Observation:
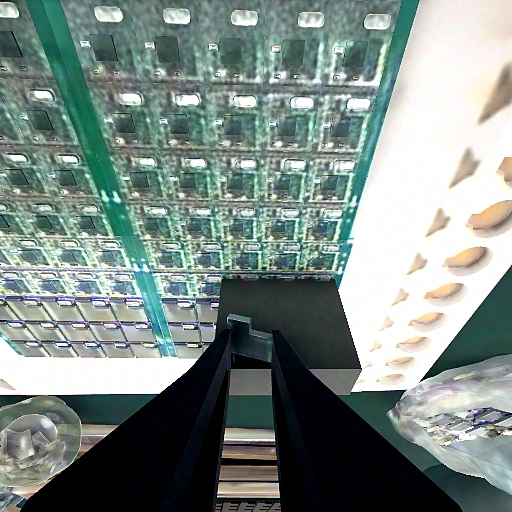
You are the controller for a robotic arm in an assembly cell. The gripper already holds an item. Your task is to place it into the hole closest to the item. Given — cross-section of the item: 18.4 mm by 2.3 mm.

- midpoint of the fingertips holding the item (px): (251, 341)
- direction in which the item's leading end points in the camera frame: [-0.01, 0.84, 0.55]
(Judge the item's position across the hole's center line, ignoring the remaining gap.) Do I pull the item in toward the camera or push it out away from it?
Push it out away from the camera, 2.5 mm.
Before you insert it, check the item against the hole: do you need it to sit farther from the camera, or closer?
Farther
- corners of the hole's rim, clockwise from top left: (233, 348), (286, 348), (287, 362), (232, 362)
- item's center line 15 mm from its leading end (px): (251, 330)
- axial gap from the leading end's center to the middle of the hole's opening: 3.7 mm
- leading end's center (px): (251, 355)
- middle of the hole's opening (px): (260, 355)
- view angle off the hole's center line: 30°
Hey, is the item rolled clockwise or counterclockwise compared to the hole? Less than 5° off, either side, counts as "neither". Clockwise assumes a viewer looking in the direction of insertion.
clockwise
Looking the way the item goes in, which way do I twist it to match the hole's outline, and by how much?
Counterclockwise, 16°
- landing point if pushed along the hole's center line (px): (251, 360)
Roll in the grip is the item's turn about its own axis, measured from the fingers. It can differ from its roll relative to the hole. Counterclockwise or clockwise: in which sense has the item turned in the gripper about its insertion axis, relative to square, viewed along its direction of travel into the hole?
Clockwise
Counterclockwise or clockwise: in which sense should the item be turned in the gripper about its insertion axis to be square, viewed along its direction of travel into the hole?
Counterclockwise
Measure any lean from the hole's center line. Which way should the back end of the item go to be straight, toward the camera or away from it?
Toward the camera, by 8°.
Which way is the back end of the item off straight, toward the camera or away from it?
Away from the camera, by 8°.
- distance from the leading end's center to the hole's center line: 4.4 mm
